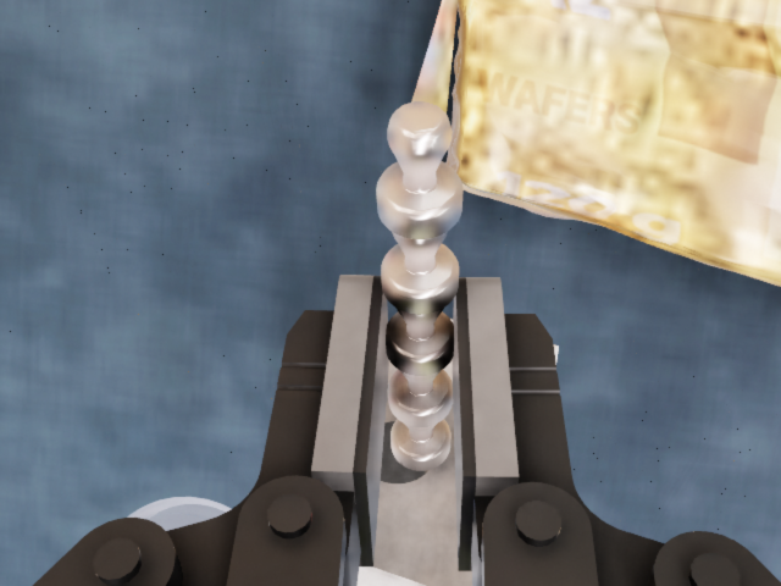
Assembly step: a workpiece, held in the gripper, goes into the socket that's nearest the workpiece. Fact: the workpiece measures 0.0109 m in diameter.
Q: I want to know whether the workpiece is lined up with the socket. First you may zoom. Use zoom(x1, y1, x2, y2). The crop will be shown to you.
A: zoom(270, 300, 530, 560)
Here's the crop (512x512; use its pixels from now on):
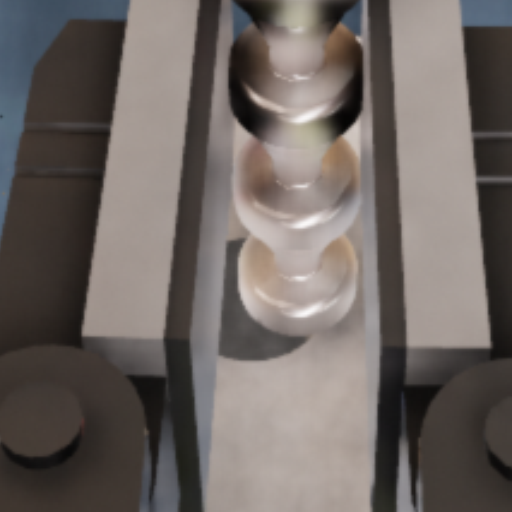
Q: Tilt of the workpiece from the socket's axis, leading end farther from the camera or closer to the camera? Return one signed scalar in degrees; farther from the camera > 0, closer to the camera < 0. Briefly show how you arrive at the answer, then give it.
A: Leading end at x=297, y=286
30 mm back along its center line: x=296, y=105
If it were straight, that would be at x=295, y=64
The difference has a component of 38.4 px closer to the camera
At about 9.02 px/mm, that's 38.4 / 9.02 = 4.3 mm
Its tail end leans asin(4.3 / 30) = 8° that way, so its leading end points farther from the camera
Final answer: 8
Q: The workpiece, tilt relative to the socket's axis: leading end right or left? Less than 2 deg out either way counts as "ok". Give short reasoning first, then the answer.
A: Leading end at x=297, y=286
30 mm back along its center line: x=296, y=105
If it were straight, that would be at x=295, y=64
The difference has a component of 0.1 px left
At about 12.33 px/mm, that's 0.1 / 12.33 = 0.0 mm
Its tail end leans asin(0.0 / 30) = 0° that way
Final answer: ok
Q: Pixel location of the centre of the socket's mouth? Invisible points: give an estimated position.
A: x=252, y=297
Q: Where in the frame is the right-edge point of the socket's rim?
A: x=328, y=295
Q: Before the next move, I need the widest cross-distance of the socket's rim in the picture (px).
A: 151
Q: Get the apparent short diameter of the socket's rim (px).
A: 123
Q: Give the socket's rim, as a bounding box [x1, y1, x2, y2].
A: [177, 237, 327, 361]
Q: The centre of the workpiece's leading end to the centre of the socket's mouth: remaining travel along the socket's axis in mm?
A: 1.6 mm
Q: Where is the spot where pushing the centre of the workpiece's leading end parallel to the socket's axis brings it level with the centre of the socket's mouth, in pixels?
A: x=297, y=296
